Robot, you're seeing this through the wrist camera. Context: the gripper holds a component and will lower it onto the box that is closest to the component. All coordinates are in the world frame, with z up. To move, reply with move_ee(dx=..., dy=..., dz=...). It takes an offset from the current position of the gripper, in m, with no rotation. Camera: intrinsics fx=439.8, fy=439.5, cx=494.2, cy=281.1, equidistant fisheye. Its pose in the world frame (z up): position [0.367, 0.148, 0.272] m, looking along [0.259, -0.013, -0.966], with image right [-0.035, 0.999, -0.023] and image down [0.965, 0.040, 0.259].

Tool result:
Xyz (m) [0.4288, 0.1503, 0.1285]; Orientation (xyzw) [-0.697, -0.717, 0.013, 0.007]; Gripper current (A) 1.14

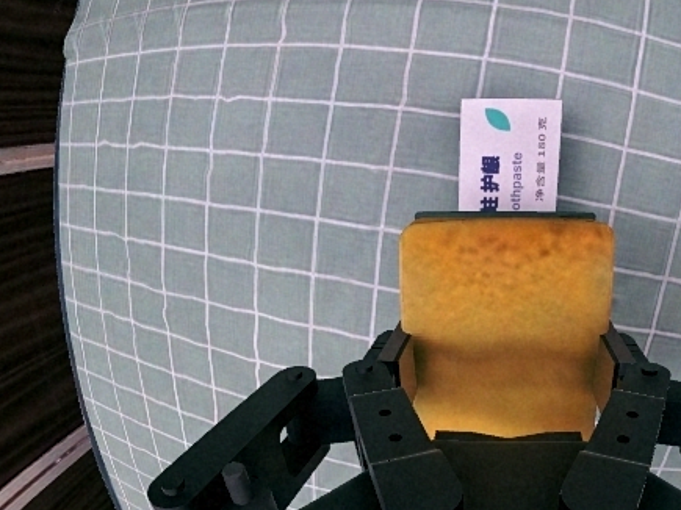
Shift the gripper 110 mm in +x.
move_ee(dx=0.1100, dy=0.0000, dz=0.0000)

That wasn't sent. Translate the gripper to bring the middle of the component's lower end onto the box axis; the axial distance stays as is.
move_ee(dx=0.0105, dy=-0.0002, dz=0.0000)
